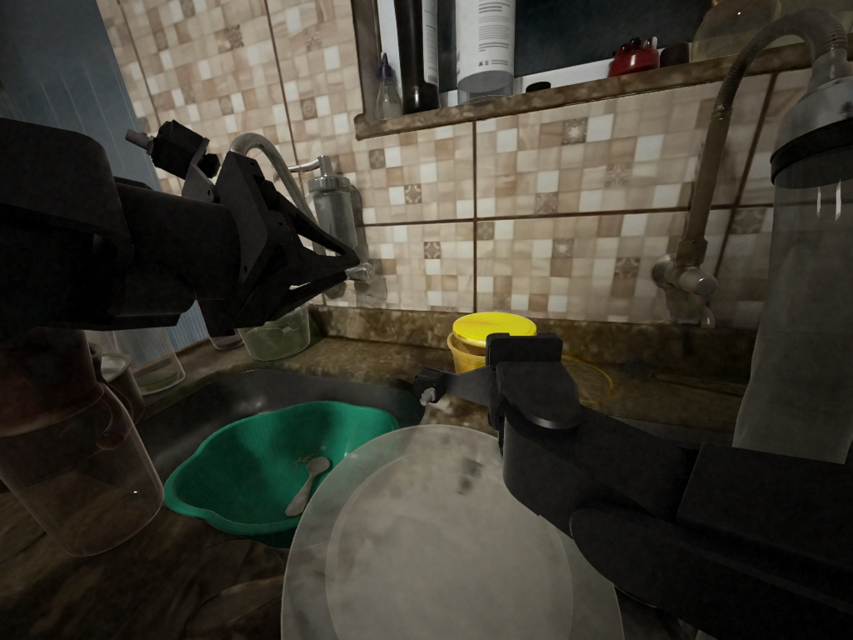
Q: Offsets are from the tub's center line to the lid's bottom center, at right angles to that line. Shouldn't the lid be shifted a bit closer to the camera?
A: Yes

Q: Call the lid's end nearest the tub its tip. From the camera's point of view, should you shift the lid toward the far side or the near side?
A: The near side

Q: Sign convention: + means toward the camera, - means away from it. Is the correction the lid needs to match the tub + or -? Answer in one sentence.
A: The correction is +.

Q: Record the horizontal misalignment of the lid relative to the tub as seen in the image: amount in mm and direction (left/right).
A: 8 mm right

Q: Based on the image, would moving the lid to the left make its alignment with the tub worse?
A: No
